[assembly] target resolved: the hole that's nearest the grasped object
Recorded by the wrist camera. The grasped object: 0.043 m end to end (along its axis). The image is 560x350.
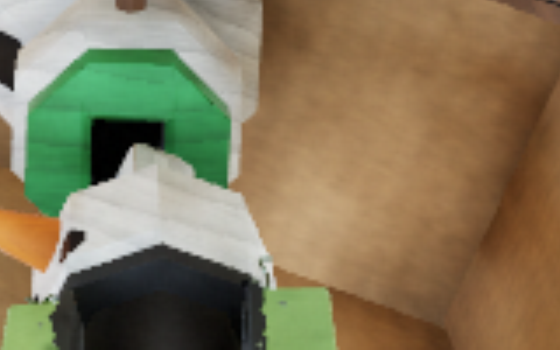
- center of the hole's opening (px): (127, 159)
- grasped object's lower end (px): (148, 166)
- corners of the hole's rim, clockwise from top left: (86, 118), (171, 120), (168, 199), (84, 197)
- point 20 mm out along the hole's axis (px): (129, 249)
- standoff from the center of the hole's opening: 4 mm
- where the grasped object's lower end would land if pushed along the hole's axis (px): (148, 152)
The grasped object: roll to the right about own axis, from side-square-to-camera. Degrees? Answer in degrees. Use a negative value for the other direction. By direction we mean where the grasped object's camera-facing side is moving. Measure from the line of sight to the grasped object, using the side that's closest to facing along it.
26
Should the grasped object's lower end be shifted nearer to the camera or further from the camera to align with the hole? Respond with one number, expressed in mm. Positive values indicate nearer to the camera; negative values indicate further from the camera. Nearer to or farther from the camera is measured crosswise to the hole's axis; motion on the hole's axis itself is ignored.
-1
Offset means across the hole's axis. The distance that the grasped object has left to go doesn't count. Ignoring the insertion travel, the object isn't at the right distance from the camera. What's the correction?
Move it farther from the camera.
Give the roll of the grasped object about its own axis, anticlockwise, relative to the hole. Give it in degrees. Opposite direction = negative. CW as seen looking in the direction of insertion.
-22
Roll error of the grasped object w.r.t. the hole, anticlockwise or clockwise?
clockwise
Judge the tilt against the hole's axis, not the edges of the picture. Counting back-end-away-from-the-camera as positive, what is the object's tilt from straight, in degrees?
9 degrees
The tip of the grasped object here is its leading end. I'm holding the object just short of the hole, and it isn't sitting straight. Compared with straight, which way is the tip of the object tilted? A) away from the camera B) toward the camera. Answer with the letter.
B
